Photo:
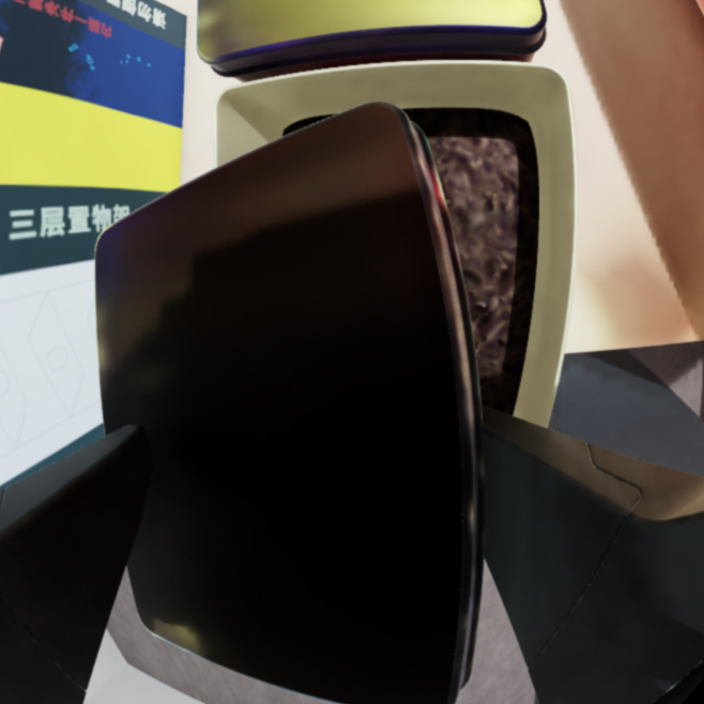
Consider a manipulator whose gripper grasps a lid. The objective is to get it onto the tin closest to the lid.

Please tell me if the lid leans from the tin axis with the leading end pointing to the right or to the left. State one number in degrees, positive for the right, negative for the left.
7.7

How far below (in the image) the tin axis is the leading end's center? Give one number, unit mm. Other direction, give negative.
25

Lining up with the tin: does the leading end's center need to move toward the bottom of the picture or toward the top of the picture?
up

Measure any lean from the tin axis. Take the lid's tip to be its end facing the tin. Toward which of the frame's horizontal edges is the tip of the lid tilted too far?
Toward the bottom edge

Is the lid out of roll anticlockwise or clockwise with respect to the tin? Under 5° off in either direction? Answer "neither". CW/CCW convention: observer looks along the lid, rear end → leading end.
anticlockwise

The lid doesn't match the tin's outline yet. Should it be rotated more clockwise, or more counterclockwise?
It should be rotated more clockwise.

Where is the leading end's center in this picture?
(260,445)

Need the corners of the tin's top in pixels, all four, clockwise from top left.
(211,88), (569,64), (505,547), (227,485)

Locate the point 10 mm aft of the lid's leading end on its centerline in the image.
(232,454)

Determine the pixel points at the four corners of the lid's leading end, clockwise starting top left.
(119,237), (417,110), (467,694), (163,617)

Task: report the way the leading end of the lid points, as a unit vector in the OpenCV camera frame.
[0.57, 0.07, 0.82]

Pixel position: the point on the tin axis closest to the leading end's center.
(355,350)

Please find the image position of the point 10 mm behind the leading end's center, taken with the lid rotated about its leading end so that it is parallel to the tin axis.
(237,467)
